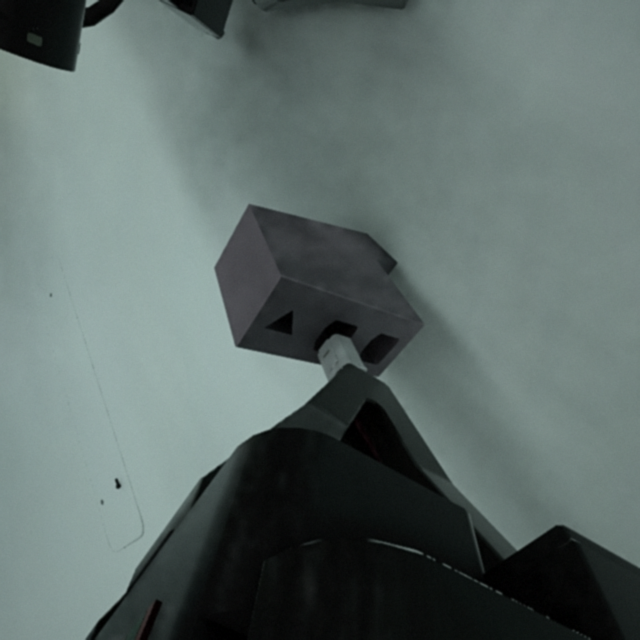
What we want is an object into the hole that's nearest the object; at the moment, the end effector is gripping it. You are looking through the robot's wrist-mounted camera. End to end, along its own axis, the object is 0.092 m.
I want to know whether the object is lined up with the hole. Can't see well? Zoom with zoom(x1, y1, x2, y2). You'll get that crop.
zoom(260, 280, 360, 380)
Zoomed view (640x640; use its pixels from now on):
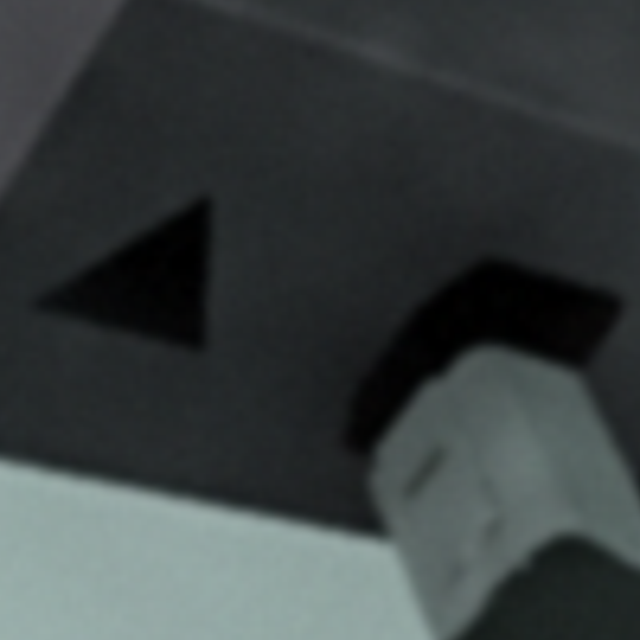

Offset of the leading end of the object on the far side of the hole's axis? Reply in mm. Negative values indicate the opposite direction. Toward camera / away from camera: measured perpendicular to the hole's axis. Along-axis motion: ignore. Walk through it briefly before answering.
Leading end at [467, 432], hole at [476, 371]
Gap along the axis ≈ 2.2 mm
Pushed straight in, it lands at [452, 402]
Its miss has a component of 16.7 px away from the camera
Scale that way ≈ 12.76 px/mm
Offset = 16.7 / 12.76 = 1.3 mm
Answer: 1.3

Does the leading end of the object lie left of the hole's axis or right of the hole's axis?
Left

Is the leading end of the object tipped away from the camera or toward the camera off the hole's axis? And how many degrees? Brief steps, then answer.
If it were straight, the object would be seen about 51° from end-on
It's seen about 48° from end-on
Its tail end leans 51 - 48 = 3° toward the camera, so its leading end points away from the camera
Answer: Away, 3 degrees
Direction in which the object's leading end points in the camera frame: [-0.29, -0.63, 0.72]
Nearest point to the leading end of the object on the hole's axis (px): [492, 401]
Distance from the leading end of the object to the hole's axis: 2.2 mm
